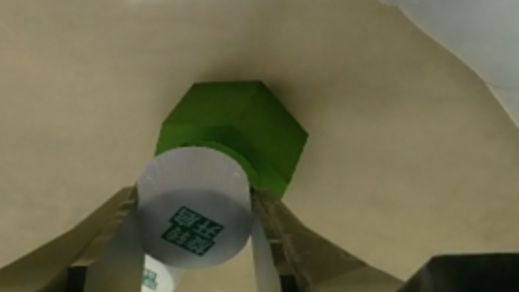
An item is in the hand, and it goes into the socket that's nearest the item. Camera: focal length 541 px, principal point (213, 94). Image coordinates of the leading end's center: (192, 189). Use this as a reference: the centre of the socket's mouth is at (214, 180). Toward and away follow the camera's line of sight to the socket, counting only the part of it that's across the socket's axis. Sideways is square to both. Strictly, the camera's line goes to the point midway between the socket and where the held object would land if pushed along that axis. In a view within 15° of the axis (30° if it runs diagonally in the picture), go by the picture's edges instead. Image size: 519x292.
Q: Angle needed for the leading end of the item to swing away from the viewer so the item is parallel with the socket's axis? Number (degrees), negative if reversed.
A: -9
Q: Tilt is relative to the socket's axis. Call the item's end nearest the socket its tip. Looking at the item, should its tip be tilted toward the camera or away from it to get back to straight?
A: toward
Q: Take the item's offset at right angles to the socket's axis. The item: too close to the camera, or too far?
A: Too close
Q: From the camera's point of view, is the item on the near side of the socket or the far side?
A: The near side.
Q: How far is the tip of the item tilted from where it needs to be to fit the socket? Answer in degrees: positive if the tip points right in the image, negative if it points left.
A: -21°
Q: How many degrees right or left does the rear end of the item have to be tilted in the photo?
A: 21° left.
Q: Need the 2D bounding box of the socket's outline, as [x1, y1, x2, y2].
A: [169, 140, 261, 218]
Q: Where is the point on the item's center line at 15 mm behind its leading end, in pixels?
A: (192, 231)
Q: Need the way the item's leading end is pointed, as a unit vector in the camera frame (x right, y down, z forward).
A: [-0.02, -0.55, 0.84]
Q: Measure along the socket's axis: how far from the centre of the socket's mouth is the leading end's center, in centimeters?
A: 2.1 cm
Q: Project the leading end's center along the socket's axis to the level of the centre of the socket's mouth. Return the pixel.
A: (220, 143)
